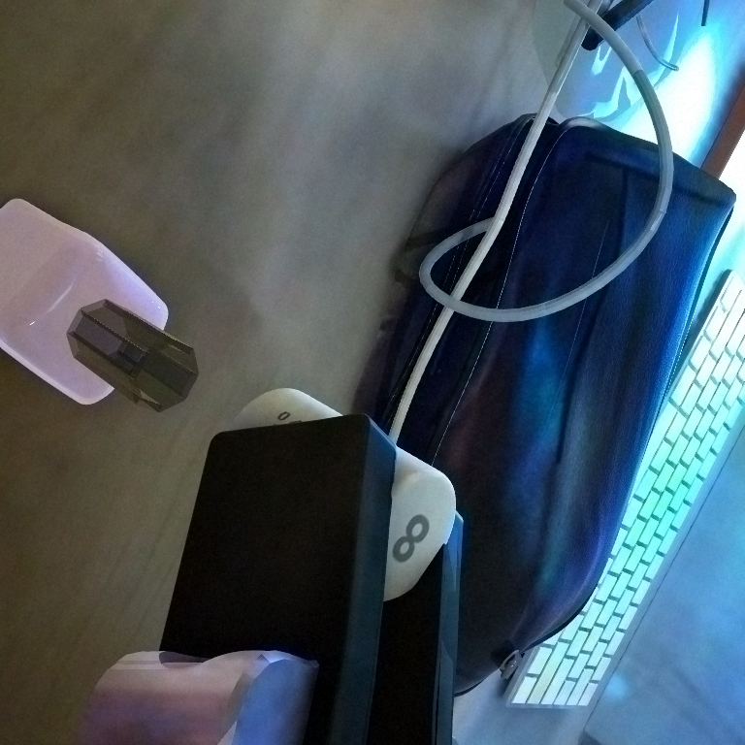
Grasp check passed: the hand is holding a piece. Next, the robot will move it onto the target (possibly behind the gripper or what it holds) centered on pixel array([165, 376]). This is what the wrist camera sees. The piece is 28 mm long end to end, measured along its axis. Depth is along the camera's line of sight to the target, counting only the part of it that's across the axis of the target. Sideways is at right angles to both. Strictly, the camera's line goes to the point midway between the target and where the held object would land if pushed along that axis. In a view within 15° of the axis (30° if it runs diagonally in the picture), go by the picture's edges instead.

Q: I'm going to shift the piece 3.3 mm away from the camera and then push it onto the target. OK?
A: Yes. It's already straight, so go ahead.
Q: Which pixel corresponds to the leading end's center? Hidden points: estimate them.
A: [270, 446]
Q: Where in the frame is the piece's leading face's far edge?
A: [305, 470]
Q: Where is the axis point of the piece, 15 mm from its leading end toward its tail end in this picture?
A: [340, 492]
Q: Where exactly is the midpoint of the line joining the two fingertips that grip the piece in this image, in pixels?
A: [351, 478]
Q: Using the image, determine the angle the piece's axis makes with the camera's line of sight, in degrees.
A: 46
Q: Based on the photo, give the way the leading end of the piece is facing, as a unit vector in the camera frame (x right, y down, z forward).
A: [-0.69, -0.33, 0.65]
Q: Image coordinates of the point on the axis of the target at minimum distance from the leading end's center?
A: [282, 457]
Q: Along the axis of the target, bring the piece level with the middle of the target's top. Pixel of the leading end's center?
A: [152, 365]
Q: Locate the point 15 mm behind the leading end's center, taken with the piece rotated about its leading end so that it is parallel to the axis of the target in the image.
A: [340, 494]
